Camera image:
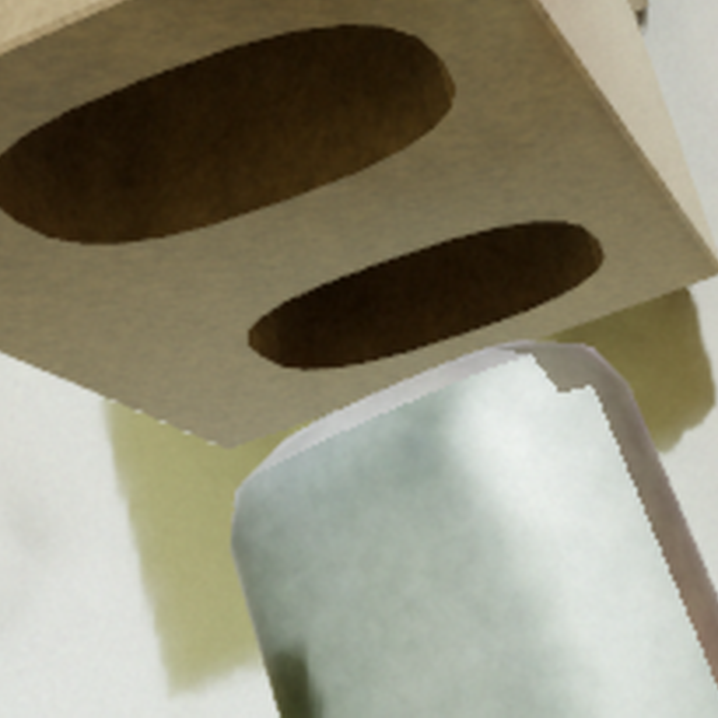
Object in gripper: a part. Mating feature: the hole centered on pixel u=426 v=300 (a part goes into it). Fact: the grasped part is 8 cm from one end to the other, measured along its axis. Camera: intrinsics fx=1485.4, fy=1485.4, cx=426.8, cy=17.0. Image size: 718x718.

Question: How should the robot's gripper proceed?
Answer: Swing the part's tail end 8° left and 8° towards the camera, pivoting on its leading end. Move the part 4.7 mm right and 20.0 mm away from the camera. Then slide it straight in.
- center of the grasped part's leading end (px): (407,398)
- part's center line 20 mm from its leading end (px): (473,580)
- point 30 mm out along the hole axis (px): (480,535)
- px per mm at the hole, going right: 7.8

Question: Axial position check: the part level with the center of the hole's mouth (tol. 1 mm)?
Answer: no
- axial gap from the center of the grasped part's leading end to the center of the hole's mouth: 18.8 mm
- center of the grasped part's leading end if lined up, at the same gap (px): (459,442)
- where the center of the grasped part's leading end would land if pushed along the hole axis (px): (374,244)
